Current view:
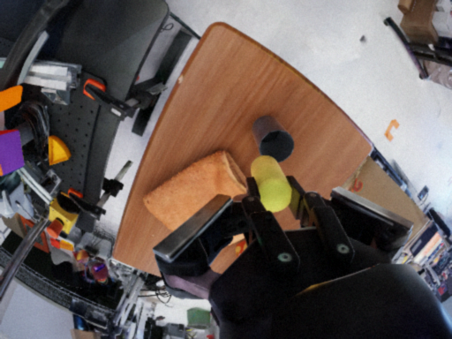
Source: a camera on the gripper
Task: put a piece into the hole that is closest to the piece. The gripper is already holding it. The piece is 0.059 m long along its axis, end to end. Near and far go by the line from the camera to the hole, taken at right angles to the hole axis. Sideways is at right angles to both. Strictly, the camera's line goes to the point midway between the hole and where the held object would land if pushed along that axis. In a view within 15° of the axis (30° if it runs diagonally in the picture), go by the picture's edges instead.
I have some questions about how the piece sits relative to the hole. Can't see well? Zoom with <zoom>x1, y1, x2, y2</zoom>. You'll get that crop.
<zoom>190, 130, 320, 260</zoom>
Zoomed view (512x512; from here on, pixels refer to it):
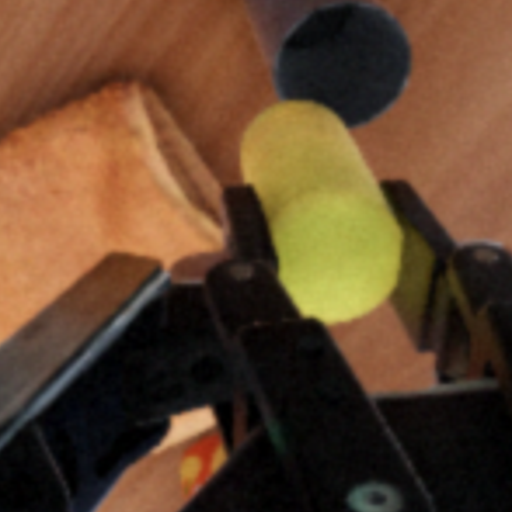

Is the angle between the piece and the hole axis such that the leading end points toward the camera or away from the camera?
Away

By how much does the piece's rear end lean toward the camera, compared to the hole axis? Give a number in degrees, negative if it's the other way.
11

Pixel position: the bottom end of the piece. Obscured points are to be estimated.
(295, 152)

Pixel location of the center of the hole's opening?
(344, 68)

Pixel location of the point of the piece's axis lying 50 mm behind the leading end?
(326, 240)

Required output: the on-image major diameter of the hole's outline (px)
136 px

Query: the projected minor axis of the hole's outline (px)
119 px

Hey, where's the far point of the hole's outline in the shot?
(367, 121)

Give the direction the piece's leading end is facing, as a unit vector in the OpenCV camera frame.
[0.05, -0.37, 0.93]

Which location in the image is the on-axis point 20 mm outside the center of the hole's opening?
(361, 99)

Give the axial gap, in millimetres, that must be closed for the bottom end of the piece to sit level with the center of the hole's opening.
34 mm

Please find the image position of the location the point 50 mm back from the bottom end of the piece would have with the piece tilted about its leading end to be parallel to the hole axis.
(339, 274)

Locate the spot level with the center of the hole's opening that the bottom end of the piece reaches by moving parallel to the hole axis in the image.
(273, 93)
